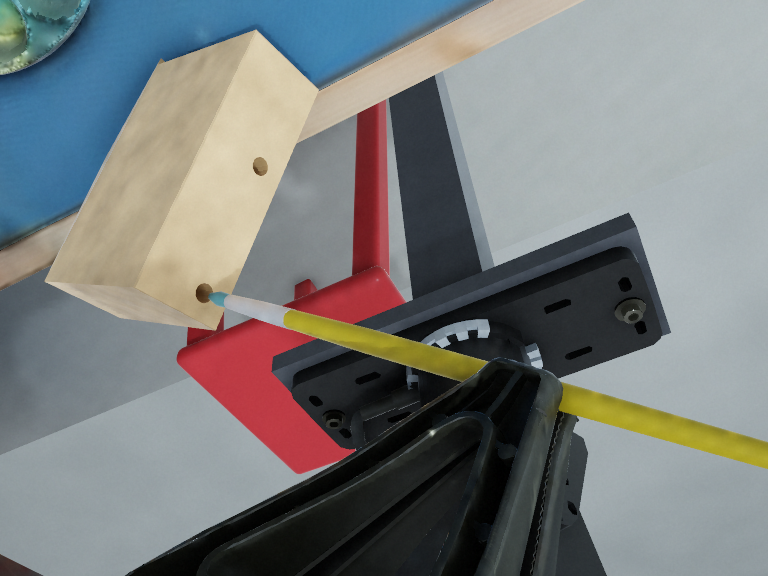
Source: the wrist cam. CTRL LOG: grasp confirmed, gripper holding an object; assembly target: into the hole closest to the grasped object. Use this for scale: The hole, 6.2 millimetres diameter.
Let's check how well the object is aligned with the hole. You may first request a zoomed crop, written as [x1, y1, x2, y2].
[190, 240, 310, 360]
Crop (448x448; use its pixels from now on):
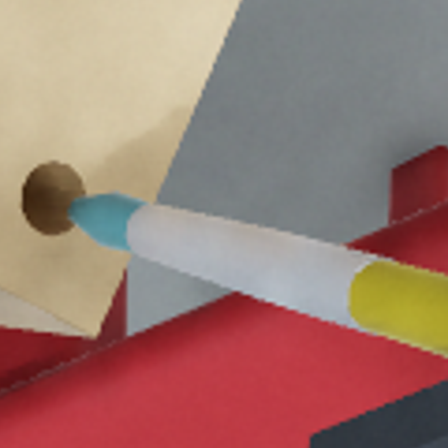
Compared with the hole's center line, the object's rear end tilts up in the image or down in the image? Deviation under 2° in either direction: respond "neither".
down
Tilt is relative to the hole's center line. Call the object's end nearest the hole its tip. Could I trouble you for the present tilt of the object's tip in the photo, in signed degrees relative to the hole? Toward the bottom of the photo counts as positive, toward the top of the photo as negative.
-6°
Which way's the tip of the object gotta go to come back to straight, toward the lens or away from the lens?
Toward
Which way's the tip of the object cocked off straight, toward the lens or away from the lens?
Away
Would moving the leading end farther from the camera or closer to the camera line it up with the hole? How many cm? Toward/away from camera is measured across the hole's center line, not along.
closer, 0.14 cm
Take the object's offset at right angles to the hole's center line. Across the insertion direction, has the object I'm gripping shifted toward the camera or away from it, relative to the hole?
It has shifted away from the camera.
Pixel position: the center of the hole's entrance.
[53, 198]
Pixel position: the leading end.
[78, 210]
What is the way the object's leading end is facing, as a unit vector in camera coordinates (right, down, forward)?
[-0.66, -0.13, 0.74]
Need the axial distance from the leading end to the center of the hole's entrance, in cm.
0.16 cm
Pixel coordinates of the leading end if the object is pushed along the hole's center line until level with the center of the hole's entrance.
[67, 209]
